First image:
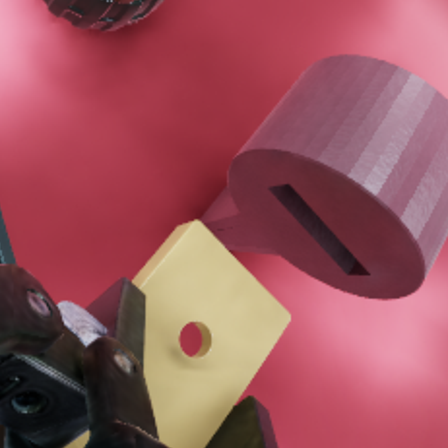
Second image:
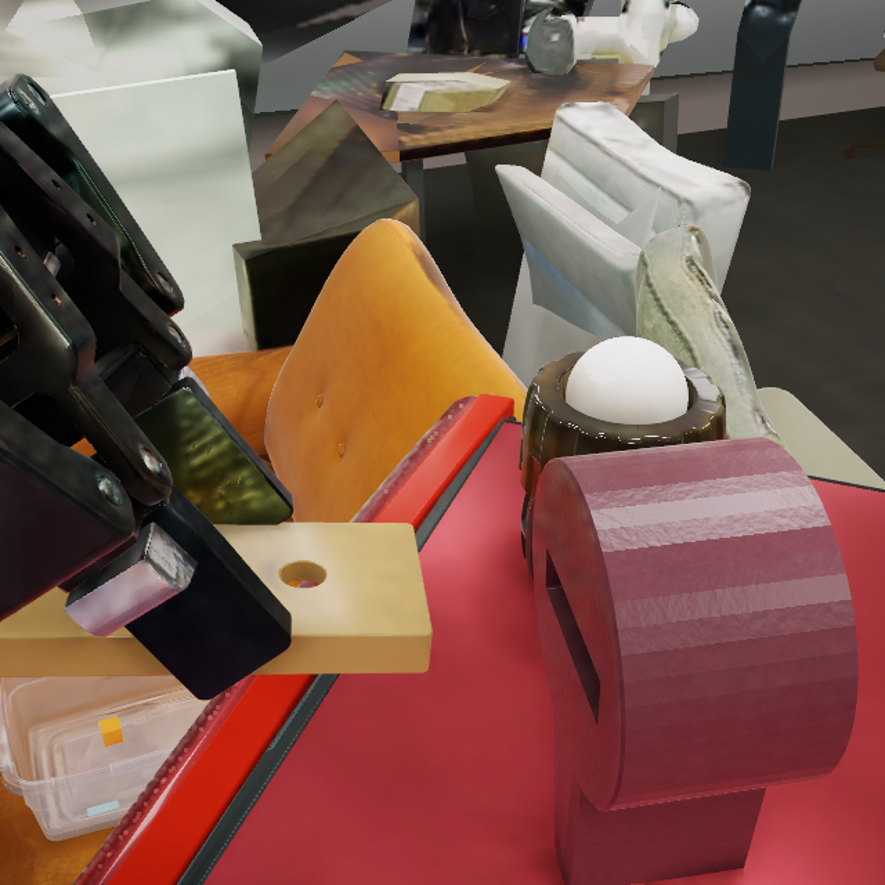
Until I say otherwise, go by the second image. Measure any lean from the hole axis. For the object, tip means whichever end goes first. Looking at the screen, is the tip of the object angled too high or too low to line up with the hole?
Too low
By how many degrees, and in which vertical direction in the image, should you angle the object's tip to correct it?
7° up
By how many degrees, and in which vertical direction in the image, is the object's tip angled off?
7° down
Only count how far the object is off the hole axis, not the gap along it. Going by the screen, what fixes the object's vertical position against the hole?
Bring it lower
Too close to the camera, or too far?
Too far.
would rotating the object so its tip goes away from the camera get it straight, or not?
no
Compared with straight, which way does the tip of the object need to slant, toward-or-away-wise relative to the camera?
Toward the camera
